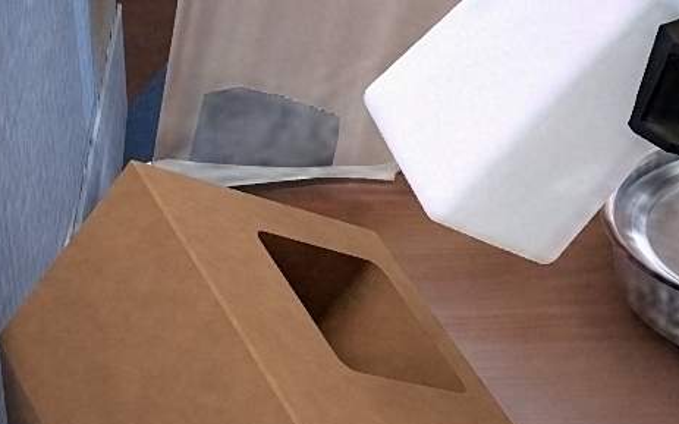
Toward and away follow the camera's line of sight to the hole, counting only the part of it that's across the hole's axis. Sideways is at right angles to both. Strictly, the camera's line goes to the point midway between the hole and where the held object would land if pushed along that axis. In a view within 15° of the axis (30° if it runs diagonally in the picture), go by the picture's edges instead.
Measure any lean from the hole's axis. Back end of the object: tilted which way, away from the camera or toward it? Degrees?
Toward the camera, 2°

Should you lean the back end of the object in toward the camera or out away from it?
away

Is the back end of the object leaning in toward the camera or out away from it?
toward

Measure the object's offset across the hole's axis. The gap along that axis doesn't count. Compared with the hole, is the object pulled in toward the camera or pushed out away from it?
Pushed out

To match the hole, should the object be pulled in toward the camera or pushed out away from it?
Pulled in

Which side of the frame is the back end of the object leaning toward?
Right

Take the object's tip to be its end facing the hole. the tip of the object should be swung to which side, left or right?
right

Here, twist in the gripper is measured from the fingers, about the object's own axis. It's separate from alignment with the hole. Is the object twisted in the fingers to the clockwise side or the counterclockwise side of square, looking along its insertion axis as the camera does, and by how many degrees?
the clockwise side, 5 degrees

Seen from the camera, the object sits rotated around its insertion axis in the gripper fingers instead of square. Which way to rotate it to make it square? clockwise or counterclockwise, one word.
counterclockwise

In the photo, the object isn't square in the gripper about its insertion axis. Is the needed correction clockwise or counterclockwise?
Counterclockwise

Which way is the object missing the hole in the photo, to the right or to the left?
It's missing it to the left.

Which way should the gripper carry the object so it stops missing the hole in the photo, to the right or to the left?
It should carry it to the right.

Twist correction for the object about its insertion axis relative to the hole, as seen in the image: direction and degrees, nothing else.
counterclockwise 6°
